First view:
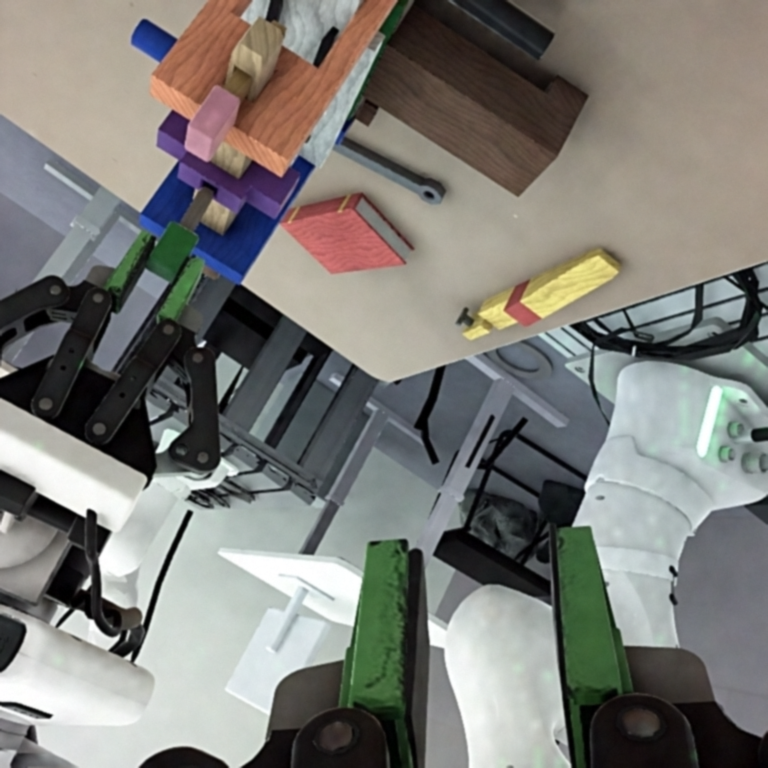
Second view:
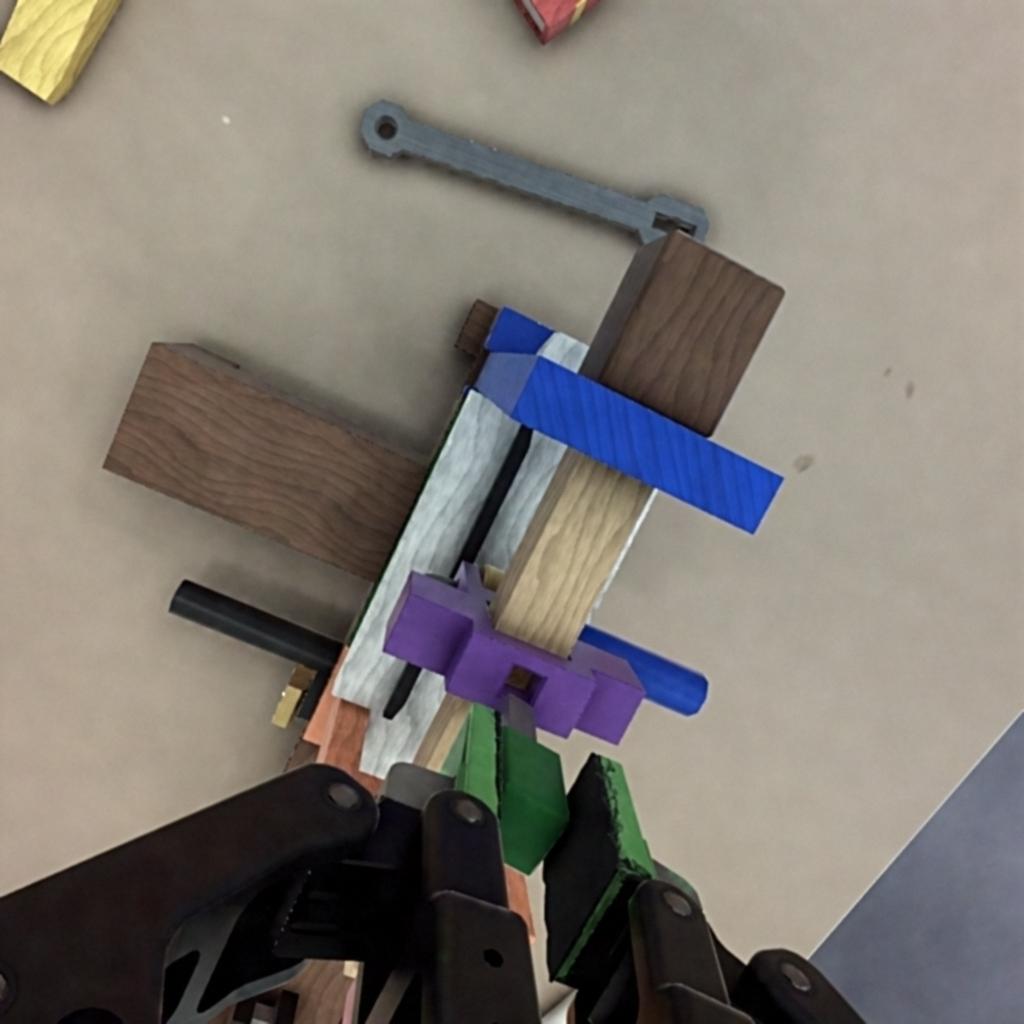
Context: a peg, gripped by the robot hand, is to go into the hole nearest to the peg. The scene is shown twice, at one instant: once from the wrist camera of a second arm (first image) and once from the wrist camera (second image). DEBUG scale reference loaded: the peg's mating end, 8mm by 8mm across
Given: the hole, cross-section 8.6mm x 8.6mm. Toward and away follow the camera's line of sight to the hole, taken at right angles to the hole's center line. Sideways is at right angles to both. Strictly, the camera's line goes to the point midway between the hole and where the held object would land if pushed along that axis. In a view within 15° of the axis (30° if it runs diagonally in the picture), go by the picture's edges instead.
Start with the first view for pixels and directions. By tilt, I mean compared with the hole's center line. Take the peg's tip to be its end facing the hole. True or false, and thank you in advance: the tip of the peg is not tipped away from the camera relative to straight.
False

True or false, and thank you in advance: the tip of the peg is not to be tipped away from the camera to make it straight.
True

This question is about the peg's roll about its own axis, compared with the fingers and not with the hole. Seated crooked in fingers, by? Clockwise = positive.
+7°

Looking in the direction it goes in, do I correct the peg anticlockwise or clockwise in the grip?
anticlockwise

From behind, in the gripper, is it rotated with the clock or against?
with

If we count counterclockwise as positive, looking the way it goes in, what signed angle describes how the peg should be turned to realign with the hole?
7°

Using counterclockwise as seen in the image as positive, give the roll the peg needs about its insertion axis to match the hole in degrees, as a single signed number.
7

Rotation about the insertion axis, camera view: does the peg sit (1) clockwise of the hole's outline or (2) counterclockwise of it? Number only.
1

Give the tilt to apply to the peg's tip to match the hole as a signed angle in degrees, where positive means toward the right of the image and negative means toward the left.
+4°

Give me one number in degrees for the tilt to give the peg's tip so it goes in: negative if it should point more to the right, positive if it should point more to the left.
-4°

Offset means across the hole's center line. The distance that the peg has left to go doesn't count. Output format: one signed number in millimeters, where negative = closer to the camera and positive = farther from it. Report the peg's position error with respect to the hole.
-4

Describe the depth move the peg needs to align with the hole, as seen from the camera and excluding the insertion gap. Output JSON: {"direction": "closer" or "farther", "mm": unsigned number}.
{"direction": "farther", "mm": 4}
